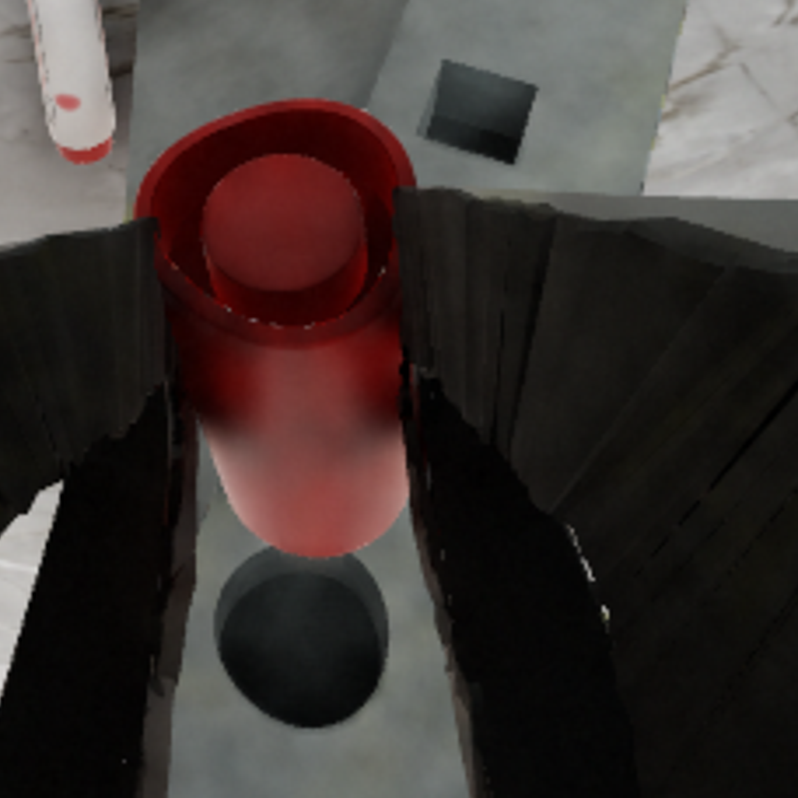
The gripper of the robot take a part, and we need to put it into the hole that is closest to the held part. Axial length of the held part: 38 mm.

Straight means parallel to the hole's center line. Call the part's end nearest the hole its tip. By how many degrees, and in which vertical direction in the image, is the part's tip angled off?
4° down

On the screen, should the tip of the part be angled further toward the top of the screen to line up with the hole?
Yes

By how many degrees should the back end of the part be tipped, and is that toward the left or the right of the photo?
4°, toward the right.

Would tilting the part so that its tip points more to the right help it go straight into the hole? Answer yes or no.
no
